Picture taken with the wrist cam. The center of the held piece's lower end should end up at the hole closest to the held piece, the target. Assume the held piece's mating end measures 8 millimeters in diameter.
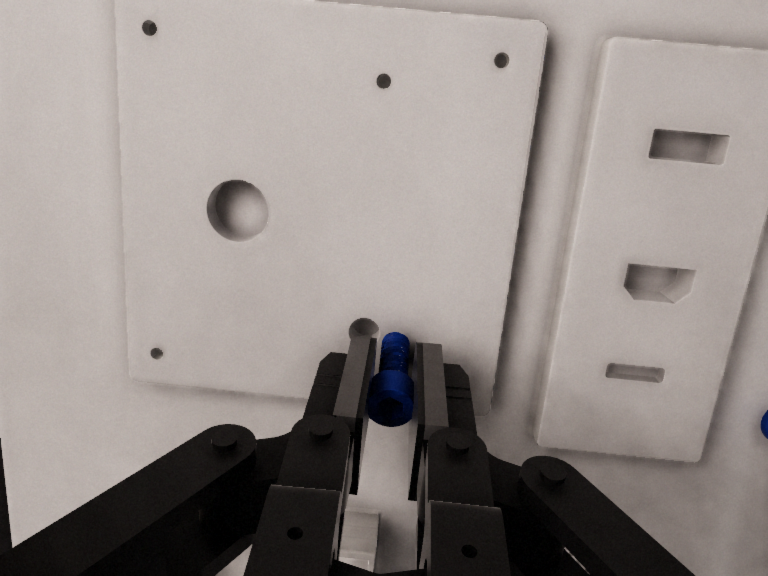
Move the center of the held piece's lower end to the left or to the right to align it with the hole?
left
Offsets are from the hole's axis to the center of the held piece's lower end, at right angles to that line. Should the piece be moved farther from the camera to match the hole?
No
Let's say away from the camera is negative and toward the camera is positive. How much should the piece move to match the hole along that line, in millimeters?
+0.8 mm
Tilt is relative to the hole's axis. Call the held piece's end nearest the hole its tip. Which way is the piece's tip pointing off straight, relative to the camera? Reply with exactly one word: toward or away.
toward
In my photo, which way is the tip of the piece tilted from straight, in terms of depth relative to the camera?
Toward the camera
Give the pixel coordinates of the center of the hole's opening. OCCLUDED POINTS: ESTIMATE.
(364, 332)
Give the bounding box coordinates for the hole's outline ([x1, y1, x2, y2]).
[349, 318, 379, 346]
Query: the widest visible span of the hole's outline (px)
31
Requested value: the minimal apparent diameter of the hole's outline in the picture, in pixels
28
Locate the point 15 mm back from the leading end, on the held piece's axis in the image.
(393, 375)
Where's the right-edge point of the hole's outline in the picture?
(379, 335)
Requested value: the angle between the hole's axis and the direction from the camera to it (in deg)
22
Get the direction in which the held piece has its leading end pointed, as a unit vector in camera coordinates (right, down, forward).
[0.07, -0.52, 0.85]
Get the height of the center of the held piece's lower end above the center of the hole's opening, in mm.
1.5
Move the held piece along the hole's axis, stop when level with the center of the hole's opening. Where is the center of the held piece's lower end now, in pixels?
(396, 340)
